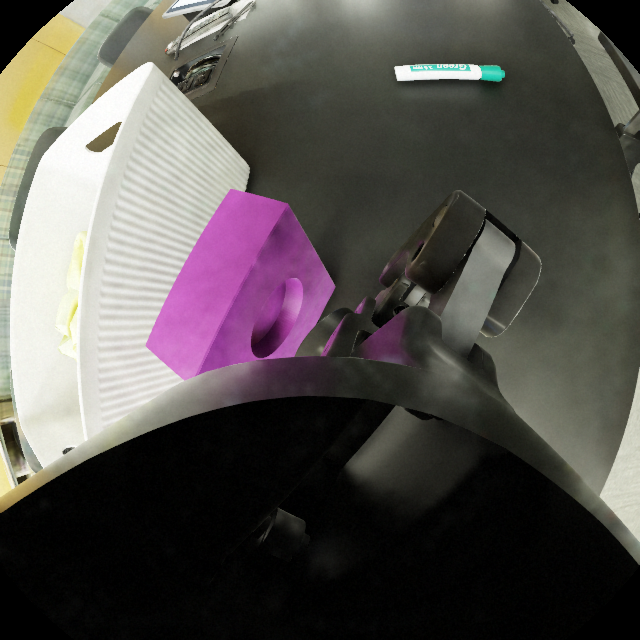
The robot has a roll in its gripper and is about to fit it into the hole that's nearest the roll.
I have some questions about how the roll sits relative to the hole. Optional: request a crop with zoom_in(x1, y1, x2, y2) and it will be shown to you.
zoom_in(220, 250, 380, 410)
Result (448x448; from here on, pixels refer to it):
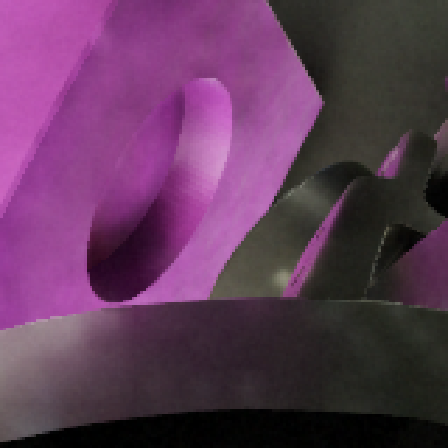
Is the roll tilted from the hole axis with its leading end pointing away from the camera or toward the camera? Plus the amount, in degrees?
Away, 6.8°
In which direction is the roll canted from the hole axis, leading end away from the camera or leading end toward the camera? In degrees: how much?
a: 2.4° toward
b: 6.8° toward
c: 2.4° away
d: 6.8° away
d
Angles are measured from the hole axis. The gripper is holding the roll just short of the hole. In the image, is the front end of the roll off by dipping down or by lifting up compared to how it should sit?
up
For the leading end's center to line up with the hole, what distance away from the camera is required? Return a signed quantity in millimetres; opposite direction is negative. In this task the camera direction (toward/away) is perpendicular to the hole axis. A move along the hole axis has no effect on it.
-0.2
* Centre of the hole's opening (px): (165, 193)
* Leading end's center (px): (288, 255)
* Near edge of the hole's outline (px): (112, 166)
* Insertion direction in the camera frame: [-0.86, -0.42, 0.29]
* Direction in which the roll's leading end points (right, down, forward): [-0.70, -0.59, 0.41]
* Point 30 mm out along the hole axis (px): (287, 257)
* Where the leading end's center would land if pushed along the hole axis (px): (166, 192)
